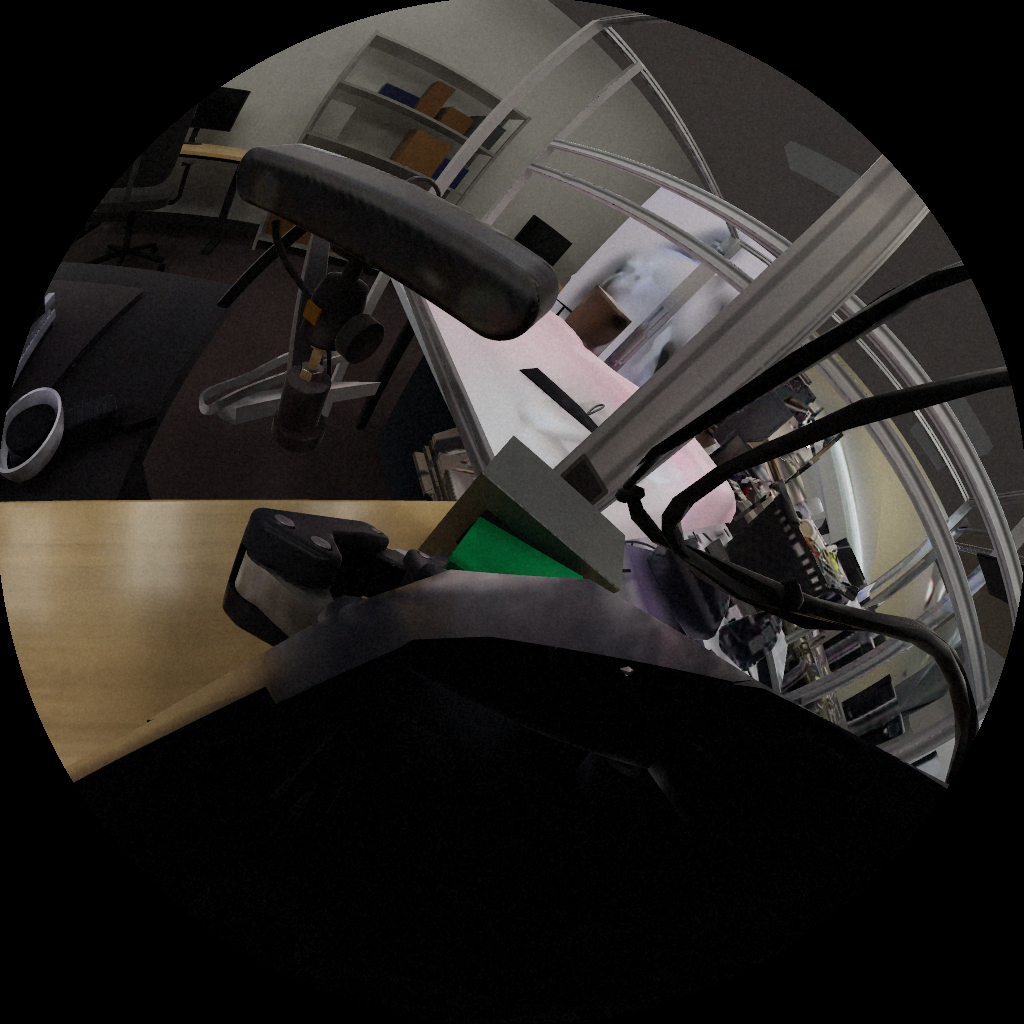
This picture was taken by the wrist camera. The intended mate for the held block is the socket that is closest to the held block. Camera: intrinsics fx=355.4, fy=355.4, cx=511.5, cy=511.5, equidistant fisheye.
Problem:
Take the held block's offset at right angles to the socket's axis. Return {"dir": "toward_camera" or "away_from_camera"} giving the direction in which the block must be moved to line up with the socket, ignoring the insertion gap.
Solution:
{"dir": "away_from_camera"}
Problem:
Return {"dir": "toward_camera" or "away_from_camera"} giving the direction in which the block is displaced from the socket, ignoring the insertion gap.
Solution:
{"dir": "toward_camera"}
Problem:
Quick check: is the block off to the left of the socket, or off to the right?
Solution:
It's off to the right.
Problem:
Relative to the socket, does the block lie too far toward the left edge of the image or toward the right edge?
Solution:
It lies too far toward the right edge.
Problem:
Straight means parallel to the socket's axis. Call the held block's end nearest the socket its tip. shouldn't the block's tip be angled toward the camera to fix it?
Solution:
yes
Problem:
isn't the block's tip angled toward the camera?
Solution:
no
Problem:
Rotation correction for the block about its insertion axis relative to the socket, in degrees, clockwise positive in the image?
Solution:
+12.5
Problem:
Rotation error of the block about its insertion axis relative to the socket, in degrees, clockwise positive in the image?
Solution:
-12.5
